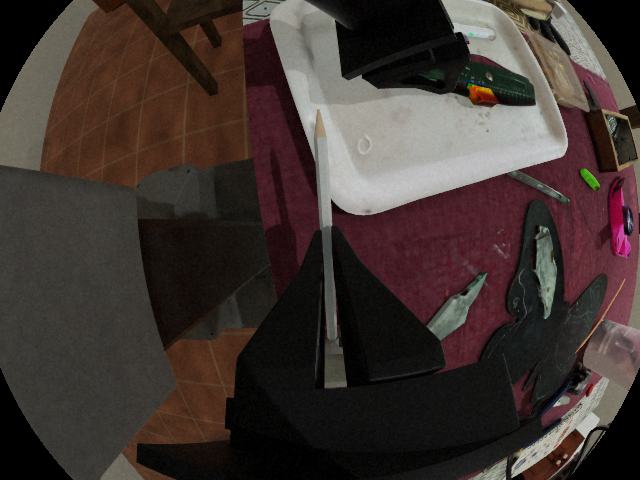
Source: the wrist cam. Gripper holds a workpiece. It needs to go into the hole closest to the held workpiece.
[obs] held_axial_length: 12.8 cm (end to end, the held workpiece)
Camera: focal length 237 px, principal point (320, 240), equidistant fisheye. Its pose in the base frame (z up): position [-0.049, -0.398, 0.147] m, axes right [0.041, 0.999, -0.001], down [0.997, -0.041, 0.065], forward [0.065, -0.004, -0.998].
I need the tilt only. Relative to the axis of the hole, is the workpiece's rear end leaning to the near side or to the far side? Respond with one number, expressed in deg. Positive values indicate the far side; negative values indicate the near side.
-1
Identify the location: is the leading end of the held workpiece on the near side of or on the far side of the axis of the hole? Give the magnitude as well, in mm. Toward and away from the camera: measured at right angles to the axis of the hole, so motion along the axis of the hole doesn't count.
4.2 mm to the far side
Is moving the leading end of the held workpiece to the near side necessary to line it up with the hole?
Yes
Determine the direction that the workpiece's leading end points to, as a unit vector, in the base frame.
[0.97, 0.03, -0.25]
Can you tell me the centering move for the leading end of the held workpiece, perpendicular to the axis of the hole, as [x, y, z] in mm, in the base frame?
[1.1, 6.6, 4.6]
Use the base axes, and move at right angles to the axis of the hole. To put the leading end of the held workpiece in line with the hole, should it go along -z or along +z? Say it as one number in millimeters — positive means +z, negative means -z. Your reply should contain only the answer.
4.6
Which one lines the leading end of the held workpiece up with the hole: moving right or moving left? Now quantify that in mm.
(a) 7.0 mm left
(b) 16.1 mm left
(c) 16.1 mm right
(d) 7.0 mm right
d
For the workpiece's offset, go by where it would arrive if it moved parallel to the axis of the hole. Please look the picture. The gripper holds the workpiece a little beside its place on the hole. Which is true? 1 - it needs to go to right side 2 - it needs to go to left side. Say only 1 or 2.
1
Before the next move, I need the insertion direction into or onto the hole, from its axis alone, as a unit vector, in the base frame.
[0.97, 0.00, -0.24]
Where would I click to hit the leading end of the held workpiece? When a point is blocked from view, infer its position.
(332, 336)
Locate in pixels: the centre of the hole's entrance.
(343, 342)
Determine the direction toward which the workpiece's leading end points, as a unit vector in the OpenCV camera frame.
[0.07, 0.95, 0.31]
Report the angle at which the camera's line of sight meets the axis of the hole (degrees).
48
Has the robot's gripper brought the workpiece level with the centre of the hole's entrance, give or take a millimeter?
Yes
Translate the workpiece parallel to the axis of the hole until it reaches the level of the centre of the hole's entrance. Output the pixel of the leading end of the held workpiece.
(332, 337)
